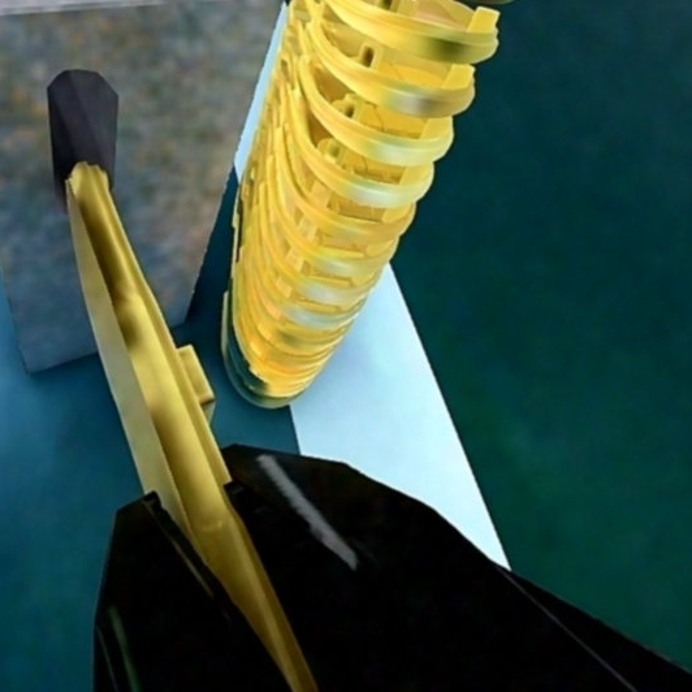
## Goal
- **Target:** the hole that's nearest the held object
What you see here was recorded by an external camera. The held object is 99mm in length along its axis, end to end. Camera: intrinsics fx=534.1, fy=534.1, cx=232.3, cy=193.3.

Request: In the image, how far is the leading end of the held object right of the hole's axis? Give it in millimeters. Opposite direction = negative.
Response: -3.3
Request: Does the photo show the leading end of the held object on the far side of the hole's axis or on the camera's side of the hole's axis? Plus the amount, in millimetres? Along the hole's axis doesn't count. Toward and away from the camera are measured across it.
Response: 9.7 mm to the far side
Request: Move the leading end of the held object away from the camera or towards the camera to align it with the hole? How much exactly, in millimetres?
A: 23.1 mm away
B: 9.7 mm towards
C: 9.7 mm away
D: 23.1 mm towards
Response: B
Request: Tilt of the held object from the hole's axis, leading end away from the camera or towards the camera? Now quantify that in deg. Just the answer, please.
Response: 8.2° away
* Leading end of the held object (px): (80, 193)
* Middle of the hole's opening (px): (84, 151)
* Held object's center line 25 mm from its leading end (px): (119, 297)
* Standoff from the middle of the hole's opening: 1.2 mm
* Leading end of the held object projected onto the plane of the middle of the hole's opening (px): (78, 188)
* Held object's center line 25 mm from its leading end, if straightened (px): (121, 308)
